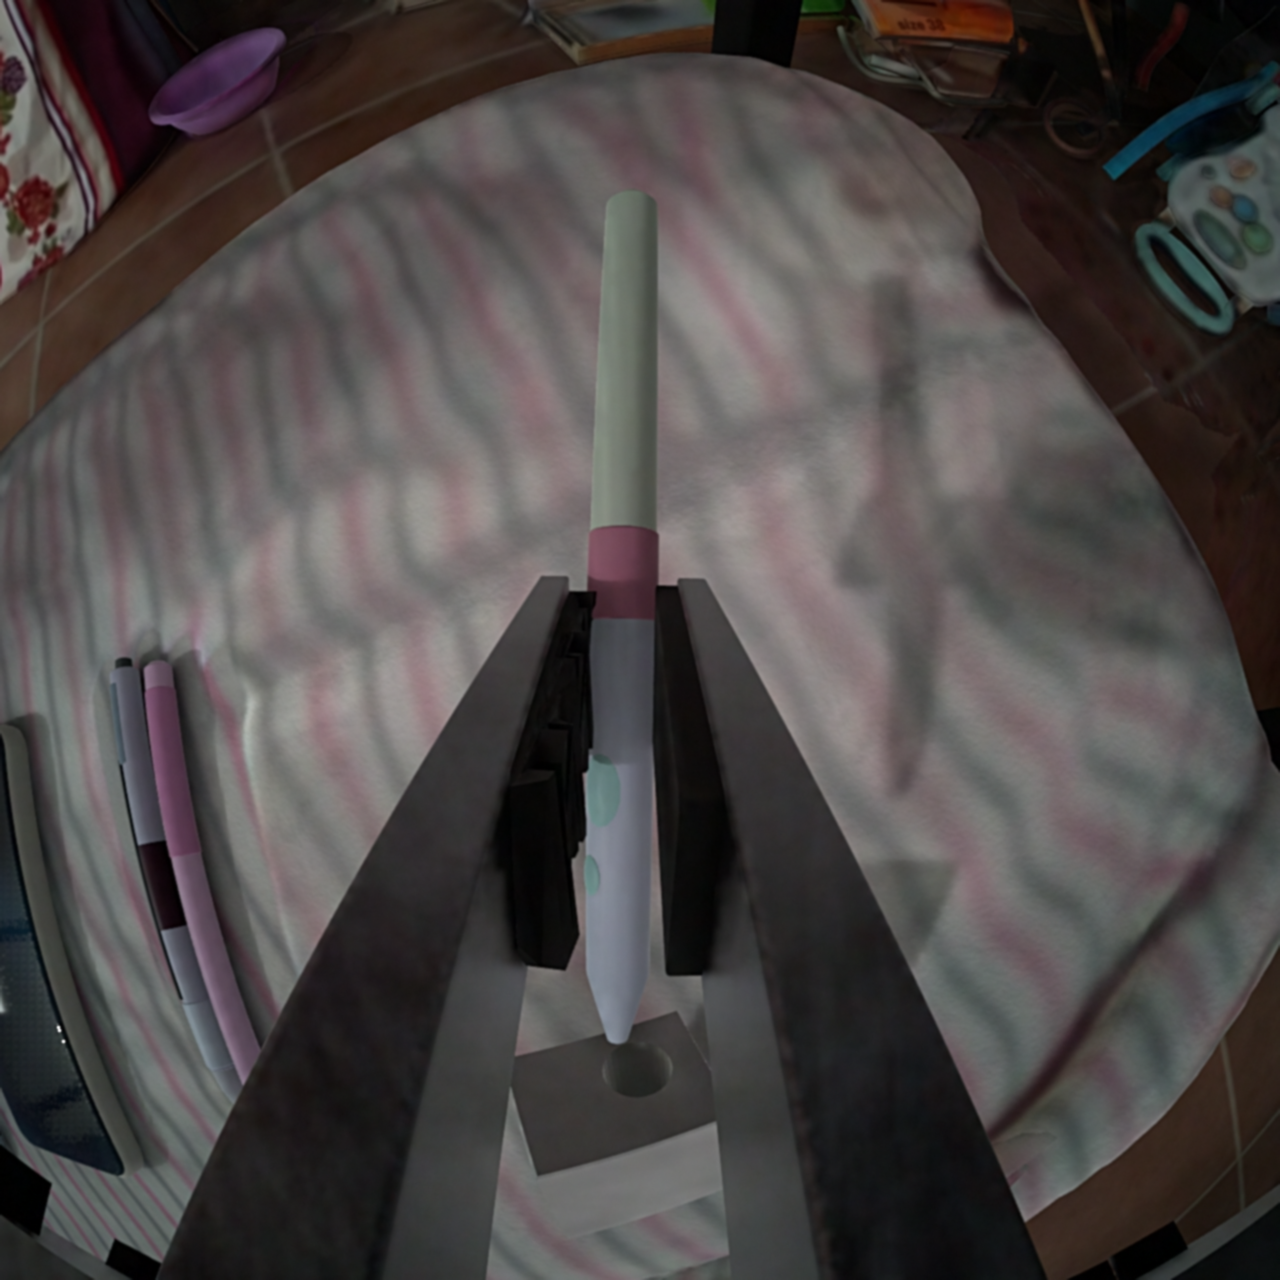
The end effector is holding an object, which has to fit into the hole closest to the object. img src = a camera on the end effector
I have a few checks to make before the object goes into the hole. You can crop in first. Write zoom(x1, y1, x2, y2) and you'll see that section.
zoom(530, 860, 840, 1170)
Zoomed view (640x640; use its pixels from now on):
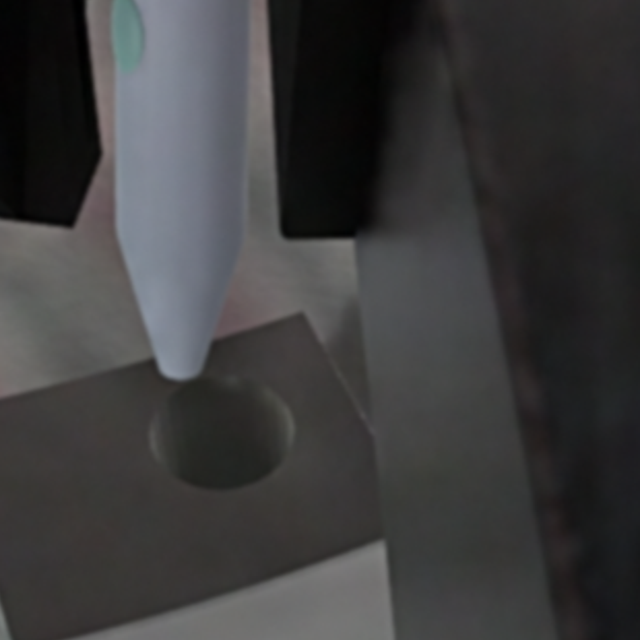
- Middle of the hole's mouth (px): (221, 431)
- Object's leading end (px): (180, 368)
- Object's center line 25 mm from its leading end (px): (182, 62)
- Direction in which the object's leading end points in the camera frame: [-0.02, 1.00, -0.04]
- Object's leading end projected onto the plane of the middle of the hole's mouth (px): (194, 454)
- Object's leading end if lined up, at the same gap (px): (211, 343)
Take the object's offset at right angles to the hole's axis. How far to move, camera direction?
2 mm away from the camera.
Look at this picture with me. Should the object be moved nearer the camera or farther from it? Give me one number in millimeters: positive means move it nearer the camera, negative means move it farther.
-2 mm
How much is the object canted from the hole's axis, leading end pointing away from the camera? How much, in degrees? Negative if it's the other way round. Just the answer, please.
-21
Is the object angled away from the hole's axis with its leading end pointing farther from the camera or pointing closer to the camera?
Closer
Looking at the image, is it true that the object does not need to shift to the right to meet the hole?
No
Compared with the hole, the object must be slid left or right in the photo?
Right
